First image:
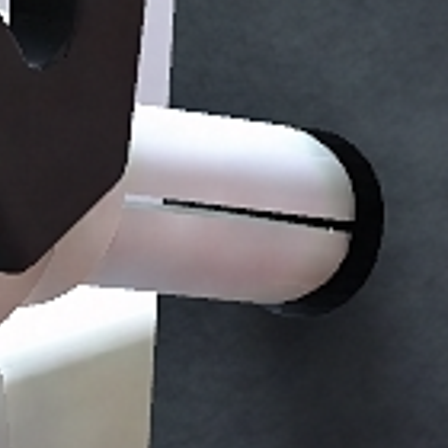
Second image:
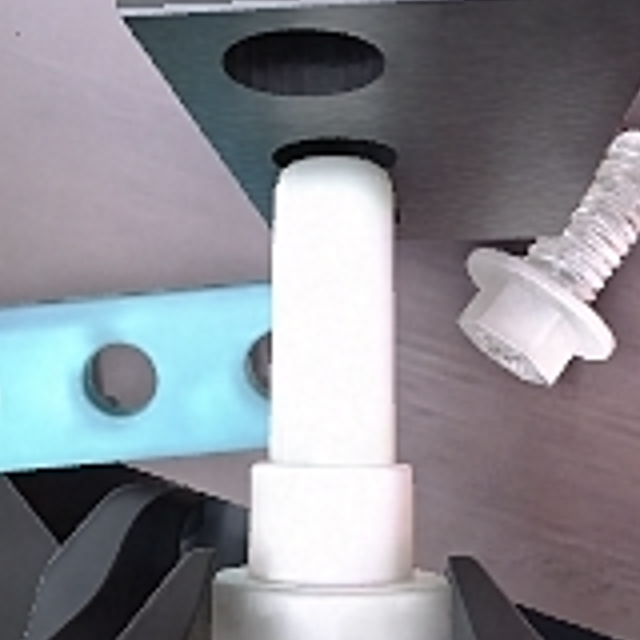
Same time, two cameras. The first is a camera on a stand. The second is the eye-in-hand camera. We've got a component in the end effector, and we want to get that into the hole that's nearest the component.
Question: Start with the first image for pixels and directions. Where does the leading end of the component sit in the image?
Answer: (292, 217)

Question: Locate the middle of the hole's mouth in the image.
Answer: (303, 223)

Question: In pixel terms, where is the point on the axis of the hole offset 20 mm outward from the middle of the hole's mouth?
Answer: (162, 203)

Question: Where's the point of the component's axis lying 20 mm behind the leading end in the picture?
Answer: (149, 199)

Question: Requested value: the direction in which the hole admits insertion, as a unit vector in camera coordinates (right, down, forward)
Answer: [0.57, 0.06, 0.82]

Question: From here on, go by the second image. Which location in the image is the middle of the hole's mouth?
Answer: (335, 158)

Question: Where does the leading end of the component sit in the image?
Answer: (334, 169)

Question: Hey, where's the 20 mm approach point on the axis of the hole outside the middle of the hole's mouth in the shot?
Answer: (334, 318)

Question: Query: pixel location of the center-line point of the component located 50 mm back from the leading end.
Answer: (330, 594)

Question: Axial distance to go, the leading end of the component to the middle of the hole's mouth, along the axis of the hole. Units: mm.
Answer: 1.4 mm

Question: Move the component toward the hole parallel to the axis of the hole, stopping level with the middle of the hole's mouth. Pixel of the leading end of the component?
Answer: (334, 157)

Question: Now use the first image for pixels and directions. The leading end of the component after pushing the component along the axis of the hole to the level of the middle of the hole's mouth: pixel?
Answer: (302, 218)

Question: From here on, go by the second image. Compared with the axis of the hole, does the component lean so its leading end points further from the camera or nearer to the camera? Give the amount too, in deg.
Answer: nearer, 1°

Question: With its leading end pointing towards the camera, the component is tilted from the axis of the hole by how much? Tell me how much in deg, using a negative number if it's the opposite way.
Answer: 1
